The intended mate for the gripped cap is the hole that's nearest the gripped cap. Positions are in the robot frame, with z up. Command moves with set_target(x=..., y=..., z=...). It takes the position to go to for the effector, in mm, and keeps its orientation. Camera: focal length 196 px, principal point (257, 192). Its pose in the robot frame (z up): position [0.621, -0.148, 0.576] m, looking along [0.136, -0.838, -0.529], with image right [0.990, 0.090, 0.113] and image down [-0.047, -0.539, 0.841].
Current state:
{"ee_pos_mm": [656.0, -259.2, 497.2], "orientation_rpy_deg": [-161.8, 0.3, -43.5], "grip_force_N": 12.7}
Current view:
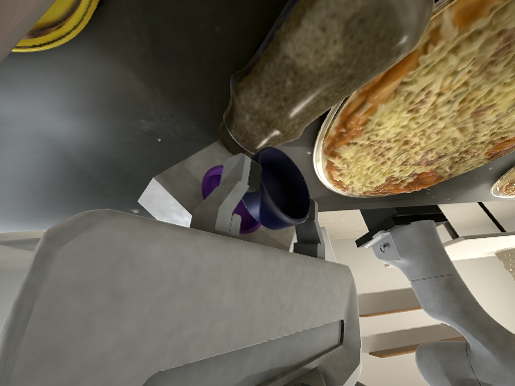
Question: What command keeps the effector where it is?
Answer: set_target(x=656.0, y=-259.2, z=497.2)

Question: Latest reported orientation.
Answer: [-161.8, 0.3, -43.5]
